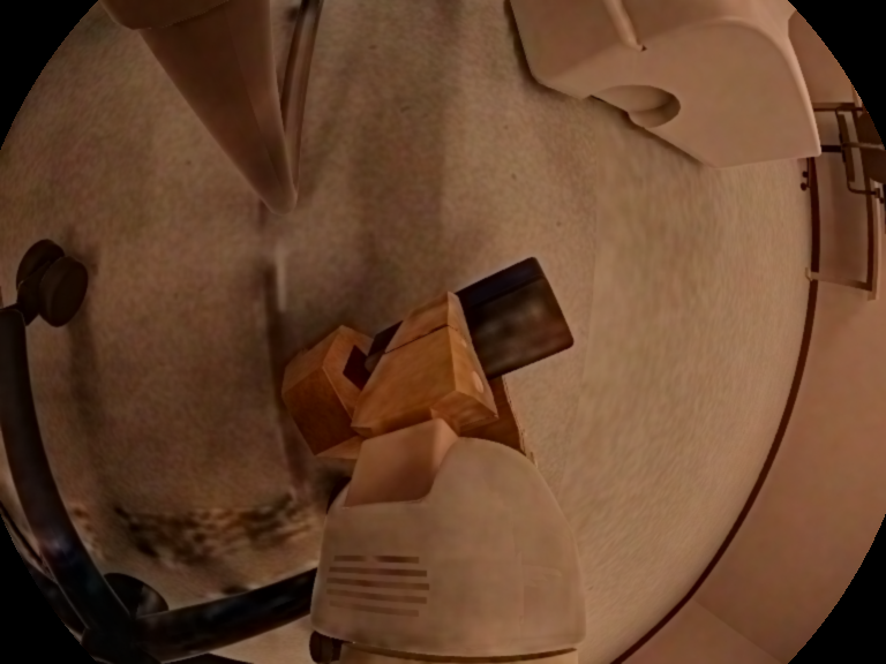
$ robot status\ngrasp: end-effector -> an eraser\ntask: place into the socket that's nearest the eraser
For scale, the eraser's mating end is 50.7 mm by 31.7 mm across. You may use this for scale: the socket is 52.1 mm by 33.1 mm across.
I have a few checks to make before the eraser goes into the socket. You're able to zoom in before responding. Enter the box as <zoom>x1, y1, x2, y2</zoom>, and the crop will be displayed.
<zoom>190, 120, 540, 470</zoom>
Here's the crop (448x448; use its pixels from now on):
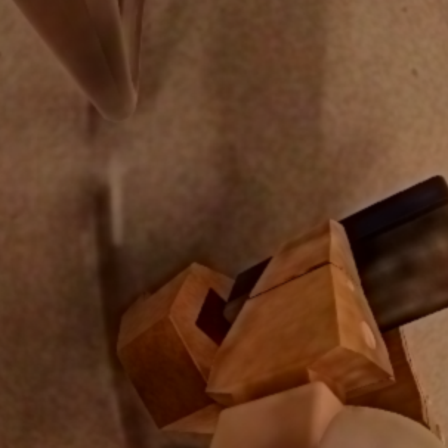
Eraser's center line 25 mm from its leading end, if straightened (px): [290, 304]
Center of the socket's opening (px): [236, 335]
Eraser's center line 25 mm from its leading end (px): [293, 308]
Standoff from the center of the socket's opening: 11.7 mm

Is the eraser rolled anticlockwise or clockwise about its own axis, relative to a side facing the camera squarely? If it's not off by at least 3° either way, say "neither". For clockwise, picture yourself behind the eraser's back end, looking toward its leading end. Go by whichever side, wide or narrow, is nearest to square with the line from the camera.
Anticlockwise
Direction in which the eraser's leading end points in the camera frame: [-0.85, 0.40, 0.34]
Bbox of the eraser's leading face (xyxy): [220, 277, 283, 373]

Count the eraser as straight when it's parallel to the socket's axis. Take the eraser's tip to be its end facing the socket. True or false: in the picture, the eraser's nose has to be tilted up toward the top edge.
False

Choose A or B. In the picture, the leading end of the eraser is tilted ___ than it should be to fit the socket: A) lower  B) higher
B

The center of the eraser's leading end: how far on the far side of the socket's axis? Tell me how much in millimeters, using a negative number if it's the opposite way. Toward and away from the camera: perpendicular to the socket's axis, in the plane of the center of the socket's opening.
+3.5
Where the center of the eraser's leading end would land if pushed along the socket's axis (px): [239, 334]
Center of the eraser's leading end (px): [255, 325]
